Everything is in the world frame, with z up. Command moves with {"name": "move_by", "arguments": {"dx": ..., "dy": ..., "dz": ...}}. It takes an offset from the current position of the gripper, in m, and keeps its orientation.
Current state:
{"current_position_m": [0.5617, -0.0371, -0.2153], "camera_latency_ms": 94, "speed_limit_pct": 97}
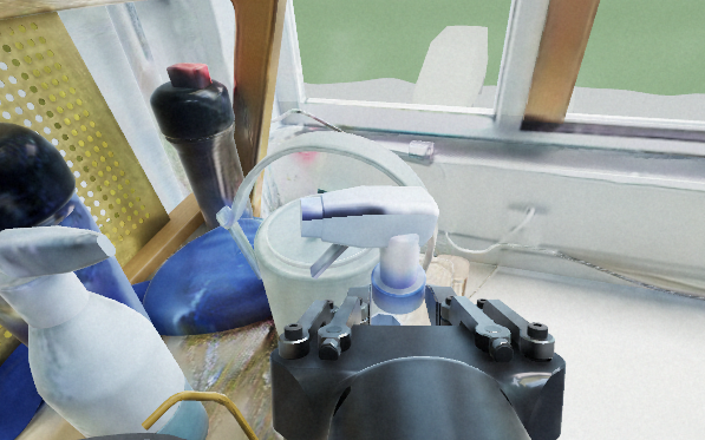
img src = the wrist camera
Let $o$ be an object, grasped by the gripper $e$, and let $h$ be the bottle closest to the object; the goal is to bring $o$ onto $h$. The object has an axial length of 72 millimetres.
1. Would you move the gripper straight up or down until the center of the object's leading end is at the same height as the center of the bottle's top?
{"name": "move_by", "arguments": {"dx": 0.0000, "dy": 0.0000, "dz": -0.0321}}

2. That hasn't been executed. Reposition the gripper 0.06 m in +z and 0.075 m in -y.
{"name": "move_by", "arguments": {"dx": 0.0000, "dy": -0.0750, "dz": 0.0600}}
